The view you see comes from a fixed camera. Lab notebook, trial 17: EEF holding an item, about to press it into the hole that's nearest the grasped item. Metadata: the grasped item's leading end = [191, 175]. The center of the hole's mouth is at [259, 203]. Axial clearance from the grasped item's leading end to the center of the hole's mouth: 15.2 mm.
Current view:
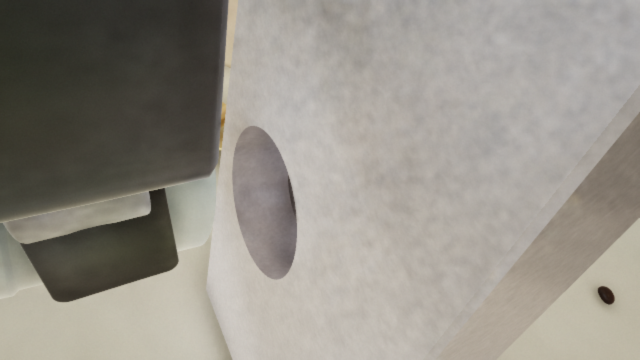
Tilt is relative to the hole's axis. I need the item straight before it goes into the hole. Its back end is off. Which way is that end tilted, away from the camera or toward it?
Toward the camera.
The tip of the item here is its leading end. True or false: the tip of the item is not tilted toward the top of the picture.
True
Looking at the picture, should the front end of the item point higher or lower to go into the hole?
higher
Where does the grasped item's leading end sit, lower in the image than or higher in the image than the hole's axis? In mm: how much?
10.2 mm higher
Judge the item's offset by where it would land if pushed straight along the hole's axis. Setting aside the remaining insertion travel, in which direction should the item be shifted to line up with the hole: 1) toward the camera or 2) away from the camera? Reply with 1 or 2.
1
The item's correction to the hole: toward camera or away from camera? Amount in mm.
Toward camera, 5.9 mm.
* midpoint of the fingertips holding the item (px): [105, 197]
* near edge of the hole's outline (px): [294, 201]
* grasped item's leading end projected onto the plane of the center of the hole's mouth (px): [246, 168]
